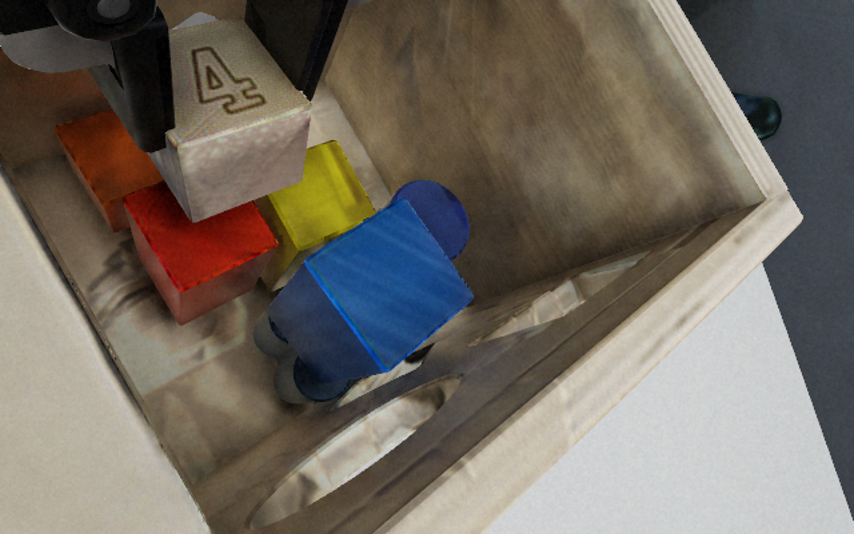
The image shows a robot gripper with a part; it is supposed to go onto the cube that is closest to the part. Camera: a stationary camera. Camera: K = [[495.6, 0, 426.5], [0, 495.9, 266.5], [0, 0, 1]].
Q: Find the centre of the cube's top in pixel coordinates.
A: [204, 221]
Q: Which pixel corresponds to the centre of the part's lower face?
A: [221, 158]
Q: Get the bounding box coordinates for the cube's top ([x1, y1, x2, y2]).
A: [119, 156, 281, 293]
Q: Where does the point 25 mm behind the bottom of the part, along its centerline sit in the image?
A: [214, 83]
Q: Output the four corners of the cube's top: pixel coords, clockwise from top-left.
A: [119, 195], [227, 156], [281, 244], [178, 293]
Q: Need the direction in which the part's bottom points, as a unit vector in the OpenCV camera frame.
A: [-0.29, 0.45, 0.84]
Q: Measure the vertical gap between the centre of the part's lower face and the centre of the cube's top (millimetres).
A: 12.2 mm
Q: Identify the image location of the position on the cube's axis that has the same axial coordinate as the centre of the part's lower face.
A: [206, 204]
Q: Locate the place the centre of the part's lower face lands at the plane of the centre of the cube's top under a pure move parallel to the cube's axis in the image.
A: [218, 178]
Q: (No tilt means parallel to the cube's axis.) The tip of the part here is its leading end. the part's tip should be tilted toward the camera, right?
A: no
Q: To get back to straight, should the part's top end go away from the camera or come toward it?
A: Toward
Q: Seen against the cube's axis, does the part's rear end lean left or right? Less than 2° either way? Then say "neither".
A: Left
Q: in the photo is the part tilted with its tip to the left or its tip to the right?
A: right
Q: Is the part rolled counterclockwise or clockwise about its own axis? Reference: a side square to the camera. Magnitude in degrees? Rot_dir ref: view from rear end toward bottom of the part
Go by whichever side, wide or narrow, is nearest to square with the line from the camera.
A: Counterclockwise, 23°
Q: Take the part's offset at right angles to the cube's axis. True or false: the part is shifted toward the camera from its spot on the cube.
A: False
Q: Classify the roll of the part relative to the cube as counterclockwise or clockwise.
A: Clockwise
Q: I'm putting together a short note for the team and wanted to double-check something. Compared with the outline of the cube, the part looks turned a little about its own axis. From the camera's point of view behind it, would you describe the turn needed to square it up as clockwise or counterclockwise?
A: Counterclockwise
